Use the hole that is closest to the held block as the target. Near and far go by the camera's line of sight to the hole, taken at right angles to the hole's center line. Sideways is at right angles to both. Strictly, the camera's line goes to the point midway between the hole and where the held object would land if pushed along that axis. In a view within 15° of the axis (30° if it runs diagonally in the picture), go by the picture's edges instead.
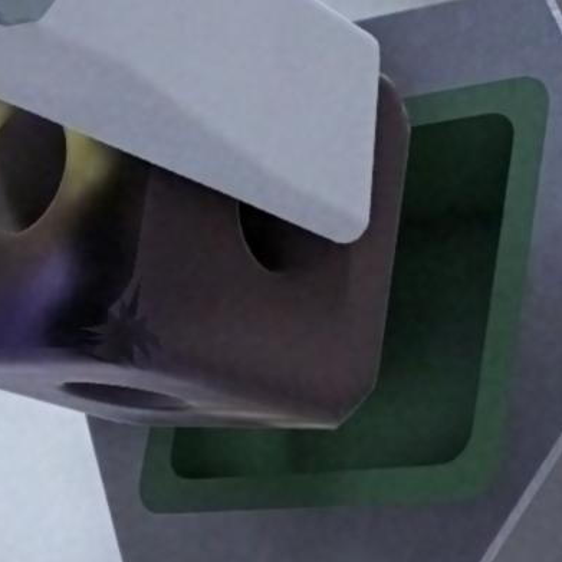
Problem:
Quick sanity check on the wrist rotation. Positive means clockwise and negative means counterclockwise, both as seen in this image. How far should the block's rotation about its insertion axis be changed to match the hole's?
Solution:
-5°
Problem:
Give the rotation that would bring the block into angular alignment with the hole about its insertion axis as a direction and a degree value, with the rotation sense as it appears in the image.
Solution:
anticlockwise 5 deg
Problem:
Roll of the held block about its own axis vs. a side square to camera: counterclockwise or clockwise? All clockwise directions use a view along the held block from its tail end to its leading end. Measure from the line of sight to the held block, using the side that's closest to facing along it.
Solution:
counterclockwise
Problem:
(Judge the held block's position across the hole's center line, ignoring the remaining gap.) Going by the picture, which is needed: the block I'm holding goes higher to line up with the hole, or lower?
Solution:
higher
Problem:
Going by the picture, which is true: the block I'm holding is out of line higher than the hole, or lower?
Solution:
lower
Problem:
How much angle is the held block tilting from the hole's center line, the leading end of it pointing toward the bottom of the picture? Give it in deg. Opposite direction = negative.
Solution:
-9
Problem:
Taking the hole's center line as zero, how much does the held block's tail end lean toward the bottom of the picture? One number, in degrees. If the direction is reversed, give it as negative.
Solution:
9
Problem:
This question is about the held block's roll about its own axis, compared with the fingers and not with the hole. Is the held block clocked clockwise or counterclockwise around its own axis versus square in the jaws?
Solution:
clockwise
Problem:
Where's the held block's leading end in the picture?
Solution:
[274, 264]
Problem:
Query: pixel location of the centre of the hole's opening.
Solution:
[337, 298]
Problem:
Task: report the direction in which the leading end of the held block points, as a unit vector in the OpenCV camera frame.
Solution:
[0.68, 0.24, 0.70]
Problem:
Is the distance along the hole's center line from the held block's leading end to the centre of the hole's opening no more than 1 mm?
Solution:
no
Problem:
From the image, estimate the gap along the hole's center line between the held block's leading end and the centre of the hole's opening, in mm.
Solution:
10.0 mm
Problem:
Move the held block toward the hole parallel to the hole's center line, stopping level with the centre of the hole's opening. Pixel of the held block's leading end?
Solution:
[332, 302]
